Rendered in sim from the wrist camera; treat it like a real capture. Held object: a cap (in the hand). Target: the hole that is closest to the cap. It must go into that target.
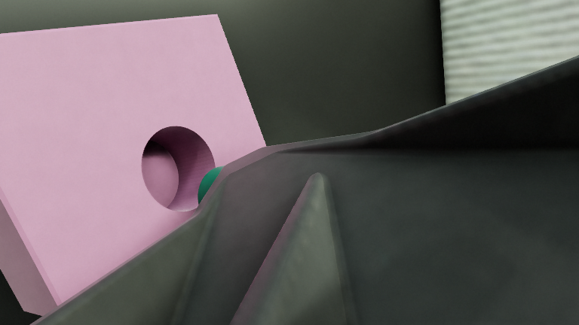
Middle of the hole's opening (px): (181, 168)
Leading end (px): (223, 196)
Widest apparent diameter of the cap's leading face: 61 px
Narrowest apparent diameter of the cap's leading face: 50 px
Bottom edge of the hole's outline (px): (189, 211)
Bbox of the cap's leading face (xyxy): [196, 166, 246, 226]
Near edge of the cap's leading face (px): (196, 201)
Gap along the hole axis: 2.4 mm
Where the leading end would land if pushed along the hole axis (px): (217, 197)

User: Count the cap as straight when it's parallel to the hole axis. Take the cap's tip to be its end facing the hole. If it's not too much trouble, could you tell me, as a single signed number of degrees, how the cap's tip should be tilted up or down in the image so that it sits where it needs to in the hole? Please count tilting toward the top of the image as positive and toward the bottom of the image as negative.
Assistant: -4°

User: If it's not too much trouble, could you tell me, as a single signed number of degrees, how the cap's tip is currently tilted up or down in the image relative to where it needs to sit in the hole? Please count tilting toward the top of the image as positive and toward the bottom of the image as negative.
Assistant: +4°

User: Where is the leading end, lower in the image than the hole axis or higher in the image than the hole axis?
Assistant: Lower

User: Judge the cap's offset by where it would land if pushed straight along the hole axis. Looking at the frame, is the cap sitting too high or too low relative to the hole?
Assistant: Too low

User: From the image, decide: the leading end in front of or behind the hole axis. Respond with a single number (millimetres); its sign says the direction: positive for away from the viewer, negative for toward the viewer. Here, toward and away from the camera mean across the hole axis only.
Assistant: 10.2

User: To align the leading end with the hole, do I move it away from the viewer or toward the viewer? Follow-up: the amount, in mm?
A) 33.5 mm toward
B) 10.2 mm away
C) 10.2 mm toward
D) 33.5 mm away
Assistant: C

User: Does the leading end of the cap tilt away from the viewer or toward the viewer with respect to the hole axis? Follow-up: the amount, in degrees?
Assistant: 6° away

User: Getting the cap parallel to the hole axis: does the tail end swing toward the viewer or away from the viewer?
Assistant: Away
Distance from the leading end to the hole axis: 14.0 mm
